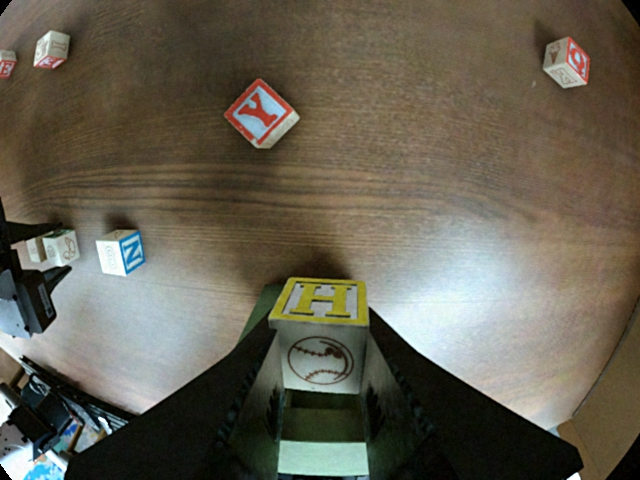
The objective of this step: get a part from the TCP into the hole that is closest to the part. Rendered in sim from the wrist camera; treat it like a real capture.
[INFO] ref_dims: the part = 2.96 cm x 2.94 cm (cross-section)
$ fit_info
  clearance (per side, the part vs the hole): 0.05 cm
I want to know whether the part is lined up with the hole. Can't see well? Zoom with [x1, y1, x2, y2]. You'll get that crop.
[250, 250, 480, 480]
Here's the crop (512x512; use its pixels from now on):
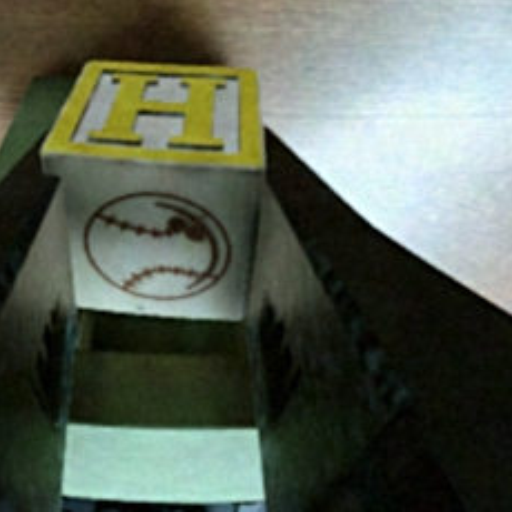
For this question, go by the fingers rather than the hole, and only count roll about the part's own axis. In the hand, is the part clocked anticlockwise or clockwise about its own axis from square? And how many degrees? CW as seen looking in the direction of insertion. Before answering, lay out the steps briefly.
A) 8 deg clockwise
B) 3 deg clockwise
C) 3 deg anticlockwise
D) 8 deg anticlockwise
Across its leading end, its midline runs from (78,245) to (247,258)
Square in the fingers, that would run from (76,253) to (246,251)
So it's rolled about 8° clockwise
So: A
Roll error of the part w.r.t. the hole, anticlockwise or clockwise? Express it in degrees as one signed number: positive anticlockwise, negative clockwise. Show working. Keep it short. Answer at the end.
Across its leading end, its midline runs from (78,245) to (247,258)
Matched to the hole, that would run from (77,250) to (247,254)
So it's rolled about 5° clockwise
So: -5
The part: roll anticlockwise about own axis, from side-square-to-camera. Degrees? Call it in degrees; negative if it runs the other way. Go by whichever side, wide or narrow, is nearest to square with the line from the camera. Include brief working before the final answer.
Across its leading end, its midline runs from (78,245) to (247,258)
Square to the camera, that would run from (77,252) to (247,252)
So it's rolled about 6° clockwise
So: -6
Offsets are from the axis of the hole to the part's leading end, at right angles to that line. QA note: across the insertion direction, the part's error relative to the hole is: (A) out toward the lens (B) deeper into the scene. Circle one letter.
A
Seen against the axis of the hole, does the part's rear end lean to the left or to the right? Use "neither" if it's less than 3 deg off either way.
neither
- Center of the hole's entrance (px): (159,296)
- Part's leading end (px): (162,254)
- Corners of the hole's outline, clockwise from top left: (94,243), (231,247), (239,354), (74,349)
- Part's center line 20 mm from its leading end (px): (162,162)
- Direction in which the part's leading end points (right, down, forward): [0.00, 0.96, 0.30]
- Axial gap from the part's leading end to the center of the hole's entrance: 20.0 mm
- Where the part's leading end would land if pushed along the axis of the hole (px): (161,324)
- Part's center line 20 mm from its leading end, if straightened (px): (162,163)
